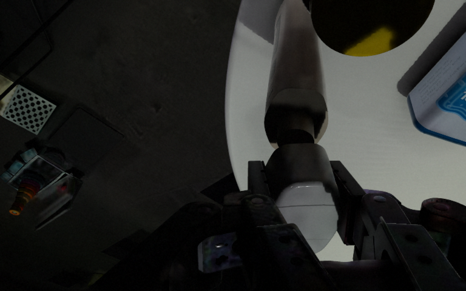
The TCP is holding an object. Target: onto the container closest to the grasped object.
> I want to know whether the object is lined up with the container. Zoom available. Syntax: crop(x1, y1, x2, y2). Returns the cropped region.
crop(200, 70, 360, 230)
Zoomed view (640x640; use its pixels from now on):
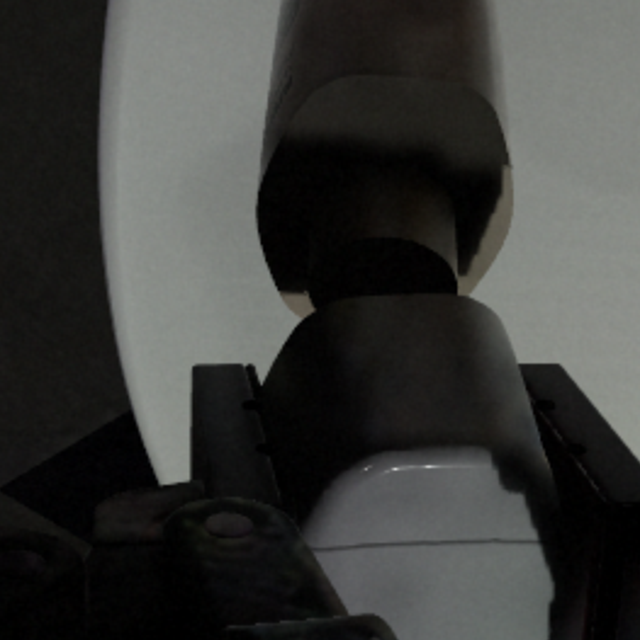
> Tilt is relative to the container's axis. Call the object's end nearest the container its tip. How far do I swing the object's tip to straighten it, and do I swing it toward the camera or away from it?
9°, toward the camera
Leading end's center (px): [382, 452]
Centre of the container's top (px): [383, 289]
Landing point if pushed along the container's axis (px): [384, 303]
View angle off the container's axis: 48 deg
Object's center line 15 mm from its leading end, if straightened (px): [381, 567]
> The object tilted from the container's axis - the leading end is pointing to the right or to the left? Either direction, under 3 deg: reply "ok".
Left
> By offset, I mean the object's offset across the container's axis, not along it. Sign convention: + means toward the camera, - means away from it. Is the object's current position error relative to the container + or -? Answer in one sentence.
The error is -.
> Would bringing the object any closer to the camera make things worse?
No
